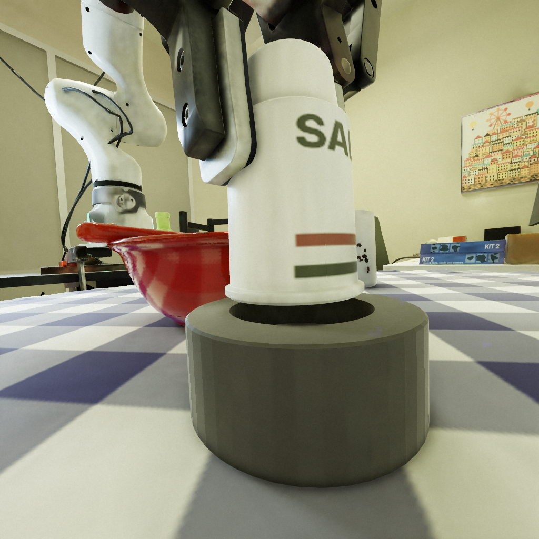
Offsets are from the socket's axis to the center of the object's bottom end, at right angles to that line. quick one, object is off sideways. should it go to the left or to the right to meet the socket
to the right
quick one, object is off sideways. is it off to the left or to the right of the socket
to the left
